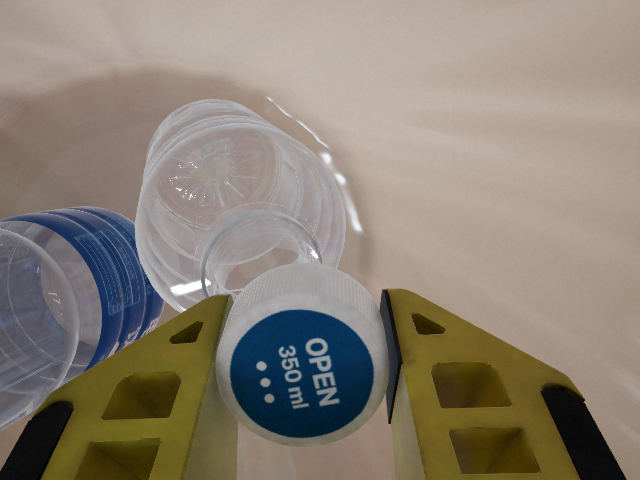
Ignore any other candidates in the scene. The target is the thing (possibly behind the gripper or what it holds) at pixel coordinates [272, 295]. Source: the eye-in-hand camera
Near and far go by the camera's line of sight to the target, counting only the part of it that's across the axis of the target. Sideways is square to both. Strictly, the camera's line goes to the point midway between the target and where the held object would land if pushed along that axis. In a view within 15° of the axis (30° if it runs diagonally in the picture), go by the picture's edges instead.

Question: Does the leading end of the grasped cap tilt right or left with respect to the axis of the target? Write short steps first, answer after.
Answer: Leading end at (305, 336)
10 mm back along its center line: (303, 362)
If it were straight, that would be at (318, 362)
The difference has a component of 13.5 px left
At about 5.67 px/mm, that's 13.5 / 5.67 = 2.4 mm
Its rear end leans asin(2.4 / 10) = 14° that way, so its leading end points right
Answer: Right

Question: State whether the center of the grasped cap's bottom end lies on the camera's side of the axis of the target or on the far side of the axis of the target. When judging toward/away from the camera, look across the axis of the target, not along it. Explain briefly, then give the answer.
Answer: Leading end at (305, 336), target at (272, 295)
Gap along the axis ≈ 20.2 mm
Pushed straight on, it lands at (284, 295)
Its miss has a component of 5.3 px away from the camera
Scale that way ≈ 3.99 px/mm
Offset = 5.3 / 3.99 = 1.3 mm
Answer: Far side

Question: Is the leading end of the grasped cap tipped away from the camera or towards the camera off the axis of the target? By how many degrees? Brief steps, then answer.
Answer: Leading end at (305, 336)
10 mm back along its center line: (303, 362)
If it were straight, that would be at (318, 362)
The difference has a component of 5.8 px towards the camera
At about 4.8 px/mm, that's 5.8 / 4.8 = 1.2 mm
Its rear end leans asin(1.2 / 10) = 7° that way, so its leading end points away from the camera
Answer: 7° away
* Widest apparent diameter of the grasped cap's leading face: 157 px
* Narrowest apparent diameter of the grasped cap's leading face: 142 px
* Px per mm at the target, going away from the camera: 4.0
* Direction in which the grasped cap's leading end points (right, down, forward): [0.01, -0.29, 0.96]
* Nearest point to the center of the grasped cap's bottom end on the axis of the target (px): (291, 336)
